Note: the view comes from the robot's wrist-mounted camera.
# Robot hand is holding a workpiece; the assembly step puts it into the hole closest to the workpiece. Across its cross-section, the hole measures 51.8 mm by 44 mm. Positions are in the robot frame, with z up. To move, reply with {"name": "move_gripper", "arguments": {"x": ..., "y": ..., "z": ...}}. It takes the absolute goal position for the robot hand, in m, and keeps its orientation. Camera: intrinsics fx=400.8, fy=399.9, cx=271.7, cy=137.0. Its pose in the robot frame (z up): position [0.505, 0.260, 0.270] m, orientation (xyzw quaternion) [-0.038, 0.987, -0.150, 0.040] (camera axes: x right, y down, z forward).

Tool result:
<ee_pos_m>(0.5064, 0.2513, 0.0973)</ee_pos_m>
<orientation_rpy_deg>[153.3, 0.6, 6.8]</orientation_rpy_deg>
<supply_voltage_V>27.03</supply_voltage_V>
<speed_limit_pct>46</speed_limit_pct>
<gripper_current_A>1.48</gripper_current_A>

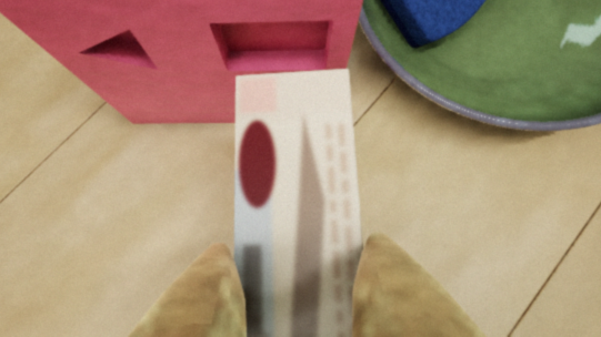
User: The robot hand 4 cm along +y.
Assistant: {"name": "move_gripper", "arguments": {"x": 0.5064, "y": 0.2913, "z": 0.0973}}

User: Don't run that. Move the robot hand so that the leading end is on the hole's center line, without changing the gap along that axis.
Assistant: {"name": "move_gripper", "arguments": {"x": 0.5157, "y": 0.2520, "z": 0.1018}}
